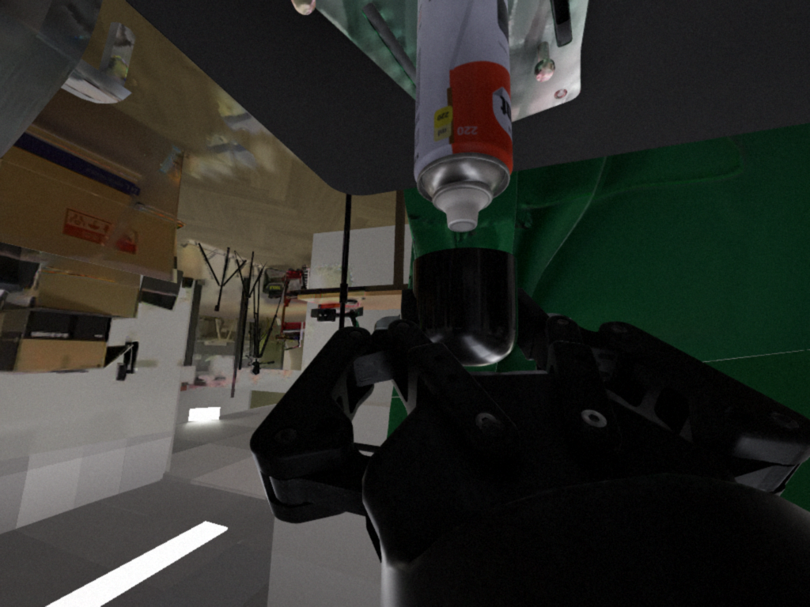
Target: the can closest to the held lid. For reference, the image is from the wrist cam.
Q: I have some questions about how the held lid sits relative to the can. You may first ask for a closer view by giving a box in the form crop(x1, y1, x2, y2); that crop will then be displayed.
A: crop(340, 150, 560, 370)
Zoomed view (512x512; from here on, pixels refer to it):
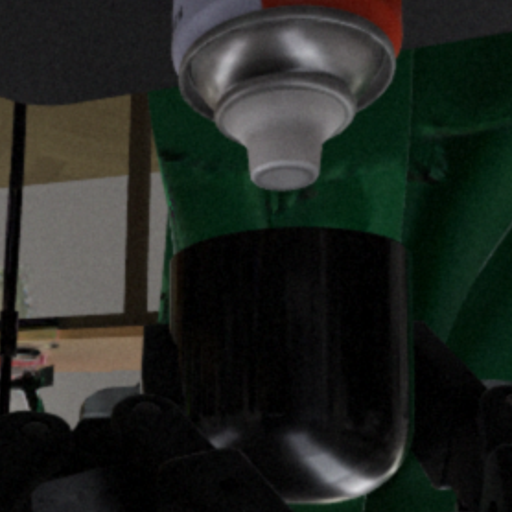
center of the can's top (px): (284,178)
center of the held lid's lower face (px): (286,264)
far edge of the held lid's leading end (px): (286,293)
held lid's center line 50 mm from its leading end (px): (289,488)
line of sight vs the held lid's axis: 74 deg
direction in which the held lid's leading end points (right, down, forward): [0.02, -0.99, 0.15]
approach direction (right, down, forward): [0.02, -0.99, 0.16]
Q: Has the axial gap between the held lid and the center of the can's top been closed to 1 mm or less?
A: no
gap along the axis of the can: 20.0 mm
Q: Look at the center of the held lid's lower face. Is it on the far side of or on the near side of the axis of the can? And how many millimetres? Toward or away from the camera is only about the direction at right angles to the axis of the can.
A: far side, 1.5 mm
